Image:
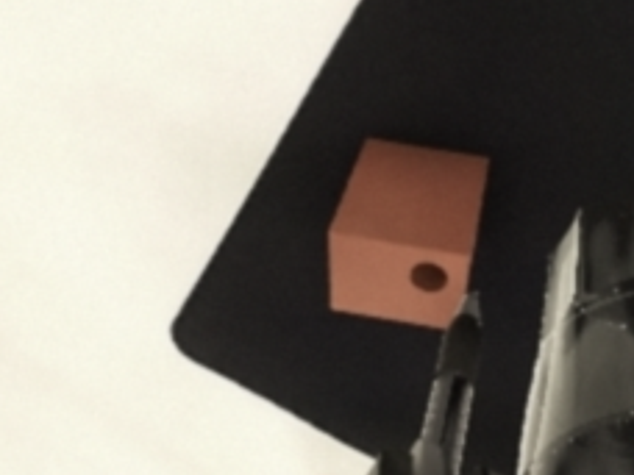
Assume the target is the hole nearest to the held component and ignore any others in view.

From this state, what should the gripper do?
Swing the held component's rear end 5.4° away from the camera, pivoting on its leading end. Move the held component 13.9 mm left and 10.3 mm away from the camera. Then slide it straight in.
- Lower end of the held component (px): (471, 296)
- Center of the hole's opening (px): (428, 277)
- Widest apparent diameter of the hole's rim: 38 px
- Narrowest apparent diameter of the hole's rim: 29 px
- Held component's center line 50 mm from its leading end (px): (447, 417)
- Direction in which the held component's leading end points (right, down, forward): [0.16, -0.68, 0.72]
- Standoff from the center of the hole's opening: 15.9 mm
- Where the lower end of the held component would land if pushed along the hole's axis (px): (477, 261)
